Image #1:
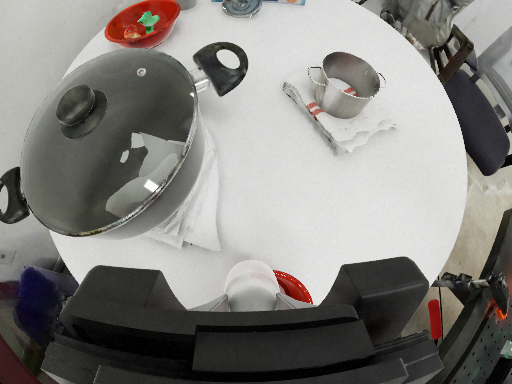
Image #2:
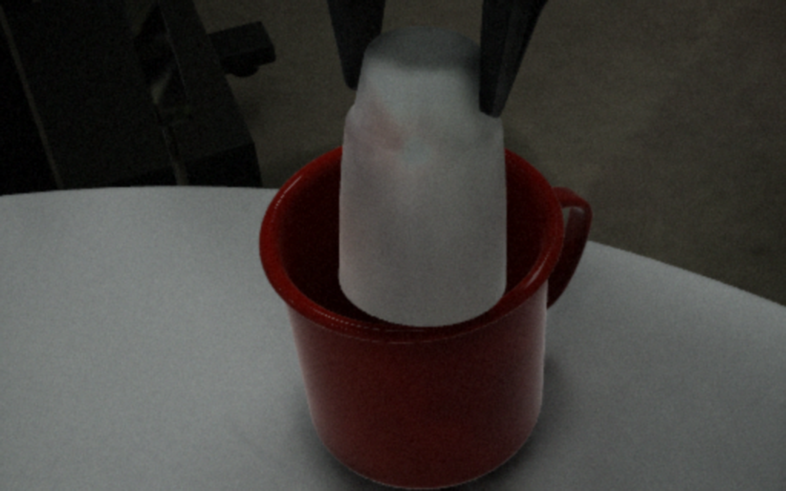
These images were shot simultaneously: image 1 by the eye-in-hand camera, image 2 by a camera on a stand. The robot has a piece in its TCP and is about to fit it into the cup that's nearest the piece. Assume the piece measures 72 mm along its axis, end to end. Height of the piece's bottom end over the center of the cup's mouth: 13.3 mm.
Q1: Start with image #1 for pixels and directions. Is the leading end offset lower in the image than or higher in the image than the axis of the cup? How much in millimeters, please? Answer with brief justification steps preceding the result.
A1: Leading end at (251, 283), cup at (269, 315)
Gap along the axis ≈ 13.3 mm
Pushed straight in, it lands at (250, 282)
Its miss has a component of 33.8 px up in the image
Scale that way ≈ 1.0 px/mm
Offset = 33.8 / 1.0 = 33.8 mm
So: 33.8 mm higher
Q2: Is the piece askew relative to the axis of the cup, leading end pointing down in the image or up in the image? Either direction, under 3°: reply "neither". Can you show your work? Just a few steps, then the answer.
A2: Leading end at (251, 283)
50 mm back along its center line: (252, 304)
If it were straight, that would be at (254, 290)
The difference has a component of 14.5 px down in the image
At about 1.38 px/mm, that's 14.5 / 1.38 = 10.5 mm
Its back end leans asin(10.5 / 50) = 12° that way, so its leading end points up in the image
So: Up
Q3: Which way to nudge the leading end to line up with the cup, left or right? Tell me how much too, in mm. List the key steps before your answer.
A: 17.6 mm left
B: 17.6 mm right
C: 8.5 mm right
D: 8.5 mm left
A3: Leading end at (251, 283), cup at (269, 315)
Gap along the axis ≈ 13.3 mm
Pushed straight in, it lands at (250, 282)
Its miss has a component of 18.5 px left
Scale that way ≈ 1.05 px/mm
Offset = 18.5 / 1.05 = 17.6 mm
So: B
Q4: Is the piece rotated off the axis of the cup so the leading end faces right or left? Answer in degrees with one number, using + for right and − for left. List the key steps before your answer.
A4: Leading end at (251, 283)
50 mm back along its center line: (252, 304)
If it were straight, that would be at (254, 290)
The difference has a component of 1.6 px left
At about 1.44 px/mm, that's 1.6 / 1.44 = 1.1 mm
Its back end leans asin(1.1 / 50) = 1° that way, so its leading end points right
So: +1
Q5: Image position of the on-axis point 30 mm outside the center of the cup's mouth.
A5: (273, 323)
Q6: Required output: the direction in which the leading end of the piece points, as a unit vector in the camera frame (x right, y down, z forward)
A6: [-0.04, 0.08, 1.00]
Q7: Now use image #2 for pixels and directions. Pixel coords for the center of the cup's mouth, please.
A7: (408, 223)
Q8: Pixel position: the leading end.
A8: (422, 279)
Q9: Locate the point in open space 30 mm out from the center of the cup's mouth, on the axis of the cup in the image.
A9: (401, 145)
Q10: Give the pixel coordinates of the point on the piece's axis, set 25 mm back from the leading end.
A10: (425, 199)
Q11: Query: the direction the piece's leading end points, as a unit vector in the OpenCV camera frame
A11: [-0.02, 0.85, 0.53]
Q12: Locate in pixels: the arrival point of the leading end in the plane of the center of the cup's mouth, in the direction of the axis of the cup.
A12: (425, 313)
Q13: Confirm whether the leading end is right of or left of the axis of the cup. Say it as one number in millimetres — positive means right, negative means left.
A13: +2.4
